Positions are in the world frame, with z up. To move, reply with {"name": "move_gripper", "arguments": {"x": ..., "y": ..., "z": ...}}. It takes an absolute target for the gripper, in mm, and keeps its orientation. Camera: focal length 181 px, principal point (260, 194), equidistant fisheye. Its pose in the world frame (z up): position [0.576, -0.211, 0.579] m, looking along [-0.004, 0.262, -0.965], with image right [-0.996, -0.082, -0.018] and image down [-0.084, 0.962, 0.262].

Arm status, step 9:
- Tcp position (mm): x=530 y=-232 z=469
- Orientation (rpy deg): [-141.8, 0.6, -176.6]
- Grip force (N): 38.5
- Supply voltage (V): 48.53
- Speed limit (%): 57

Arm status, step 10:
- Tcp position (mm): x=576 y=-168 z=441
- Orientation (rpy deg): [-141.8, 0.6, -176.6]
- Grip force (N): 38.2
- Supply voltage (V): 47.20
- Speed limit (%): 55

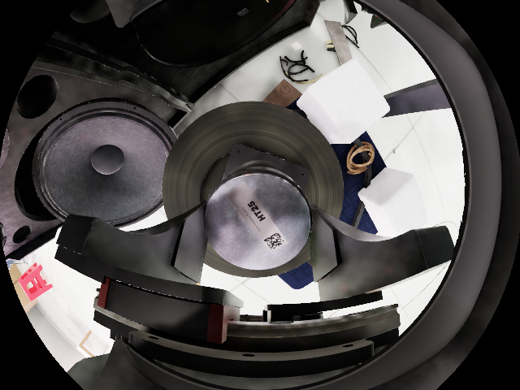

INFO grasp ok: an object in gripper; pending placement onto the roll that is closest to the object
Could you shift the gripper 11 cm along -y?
{"name": "move_gripper", "arguments": {"x": 576, "y": -278, "z": 441}}

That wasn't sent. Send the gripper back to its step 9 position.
{"name": "move_gripper", "arguments": {"x": 530, "y": -232, "z": 469}}
